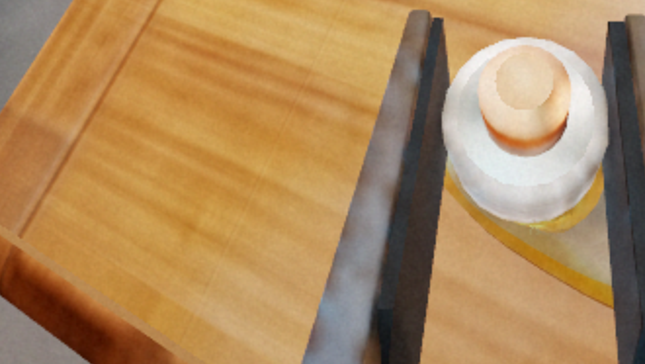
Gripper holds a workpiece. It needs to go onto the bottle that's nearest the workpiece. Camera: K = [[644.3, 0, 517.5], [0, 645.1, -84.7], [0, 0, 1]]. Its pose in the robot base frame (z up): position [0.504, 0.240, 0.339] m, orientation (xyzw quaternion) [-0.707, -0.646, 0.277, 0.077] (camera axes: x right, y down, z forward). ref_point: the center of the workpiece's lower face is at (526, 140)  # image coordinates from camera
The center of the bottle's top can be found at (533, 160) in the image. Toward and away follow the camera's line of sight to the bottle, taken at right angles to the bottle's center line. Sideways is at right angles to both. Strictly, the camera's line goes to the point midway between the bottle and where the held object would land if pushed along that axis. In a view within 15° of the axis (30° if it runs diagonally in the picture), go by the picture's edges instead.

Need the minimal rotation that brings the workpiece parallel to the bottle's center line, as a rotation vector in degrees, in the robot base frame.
[16, 4, 0]

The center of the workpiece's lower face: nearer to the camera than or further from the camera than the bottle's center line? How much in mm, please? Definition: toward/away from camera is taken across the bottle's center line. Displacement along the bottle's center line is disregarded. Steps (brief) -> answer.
Leading end at (526, 140), bottle at (533, 160)
Gap along the axis ≈ 5.4 mm
Pushed straight on, it lands at (533, 145)
Its miss has a component of 6.9 px further from the camera
Scale that way ≈ 4.58 px/mm
Offset = 6.9 / 4.58 = 1.5 mm
So: 1.5 mm further

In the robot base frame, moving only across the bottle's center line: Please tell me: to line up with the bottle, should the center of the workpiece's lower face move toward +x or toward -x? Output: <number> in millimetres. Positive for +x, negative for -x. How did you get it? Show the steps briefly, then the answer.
Move toward the bottom of the picture ≈ 2.6 mm, along [0.85, -0.52, 0.00]
Move further from the camera ≈ -1.5 mm, along [-0.52, -0.85, 0.00]
x: 2.6 × 0.85 + -1.5 × -0.52 = 3.0 mm
So: 3.0

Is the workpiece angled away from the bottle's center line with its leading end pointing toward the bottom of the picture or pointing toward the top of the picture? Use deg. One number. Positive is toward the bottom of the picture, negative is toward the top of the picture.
12

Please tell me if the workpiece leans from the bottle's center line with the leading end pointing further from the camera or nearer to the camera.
further

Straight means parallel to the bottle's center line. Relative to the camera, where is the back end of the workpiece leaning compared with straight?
Toward the camera
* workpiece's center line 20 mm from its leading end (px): (525, 111)
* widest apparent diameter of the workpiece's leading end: 155 px
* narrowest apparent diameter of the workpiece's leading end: 149 px
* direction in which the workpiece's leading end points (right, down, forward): [0.02, 0.55, 0.83]
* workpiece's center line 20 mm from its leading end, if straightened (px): (495, 121)
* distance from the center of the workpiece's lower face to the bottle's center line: 3.0 mm
